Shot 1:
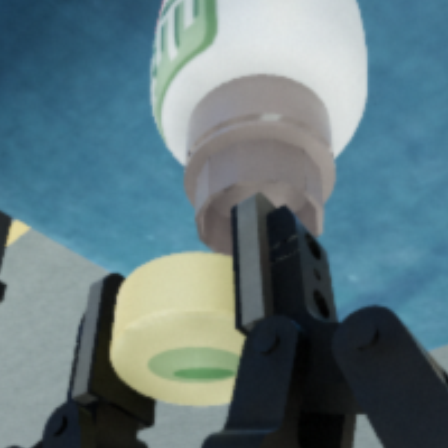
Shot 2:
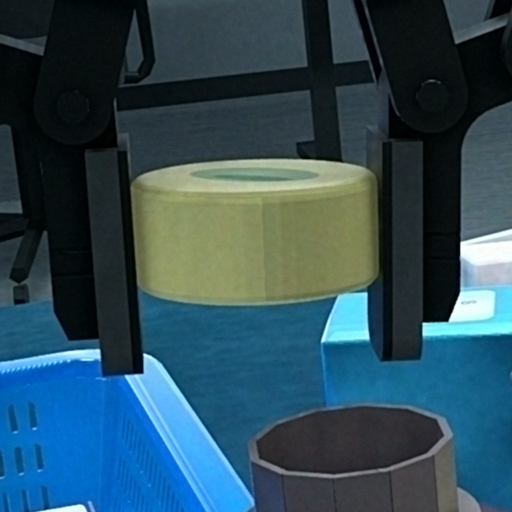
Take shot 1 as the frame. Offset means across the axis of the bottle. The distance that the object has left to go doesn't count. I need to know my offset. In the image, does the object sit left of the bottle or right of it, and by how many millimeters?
Left of it, 15.2 mm
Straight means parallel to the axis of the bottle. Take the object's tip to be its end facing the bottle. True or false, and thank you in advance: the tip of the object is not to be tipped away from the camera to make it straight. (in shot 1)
True
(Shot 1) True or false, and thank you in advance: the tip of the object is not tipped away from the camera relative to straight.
False
